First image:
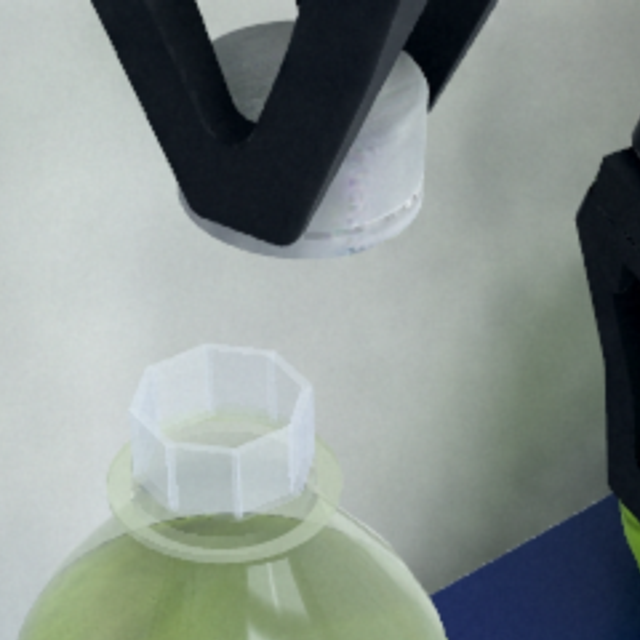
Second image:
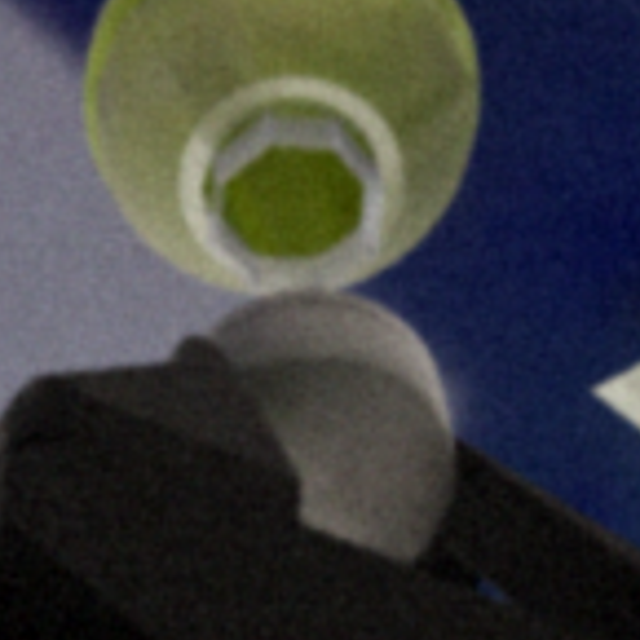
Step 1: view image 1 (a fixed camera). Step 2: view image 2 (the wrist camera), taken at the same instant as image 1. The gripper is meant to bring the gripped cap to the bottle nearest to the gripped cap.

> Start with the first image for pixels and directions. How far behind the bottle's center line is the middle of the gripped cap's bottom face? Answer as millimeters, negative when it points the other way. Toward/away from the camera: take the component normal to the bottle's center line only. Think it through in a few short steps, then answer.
The first image: leading end at (299, 188), bottle at (220, 398)
The second image: leading end at (308, 407), bottle at (294, 218)
Let g be the gap along the axis, d the offset away from the first image's camera, and s the offset to the right in the first image
s ≈ 11.4 mm
In the first image it looks 25.8 mm out along the axis: 0.79 g + 0.61 d - 0.01 s = 25.8
In the second image it looks -0.5 mm across the axis (right is positive): 1.0 d + 0.06 s = -0.5
Solving: g = 33.7 mm, d = -1.2 mm
=> -1.2

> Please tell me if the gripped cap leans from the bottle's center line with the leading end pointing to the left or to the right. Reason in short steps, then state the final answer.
Leading end at (299, 188)
10 mm back along its center line: (302, 121)
If it were straight, that would be at (297, 121)
The difference has a component of 5.1 px to the right
At about 8.09 px/mm, that's 5.1 / 8.09 = 0.6 mm
Its rear end leans asin(0.6 / 10) = 3° that way, so its leading end points to the left
=> left

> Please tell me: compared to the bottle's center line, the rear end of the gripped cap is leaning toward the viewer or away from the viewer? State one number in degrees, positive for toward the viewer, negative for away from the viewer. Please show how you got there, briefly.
Leading end at (299, 188)
10 mm back along its center line: (302, 121)
If it were straight, that would be at (297, 121)
The difference has a component of 0.0 px toward the viewer
At about 4.43 px/mm, that's 0.0 / 4.43 = 0.0 mm
Its rear end leans asin(0.0 / 10) = 0° that way
=> 0
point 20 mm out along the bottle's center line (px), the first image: (213, 275)
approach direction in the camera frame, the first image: [0.05, 0.77, 0.64]
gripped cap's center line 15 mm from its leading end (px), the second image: (315, 477)
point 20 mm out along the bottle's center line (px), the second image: (300, 273)
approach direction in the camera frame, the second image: [0.07, -0.31, 0.95]
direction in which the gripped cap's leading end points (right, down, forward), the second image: [0.06, -0.37, 0.93]
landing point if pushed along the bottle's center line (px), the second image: (298, 297)
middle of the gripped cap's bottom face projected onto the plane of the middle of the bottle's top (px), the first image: (306, 399)
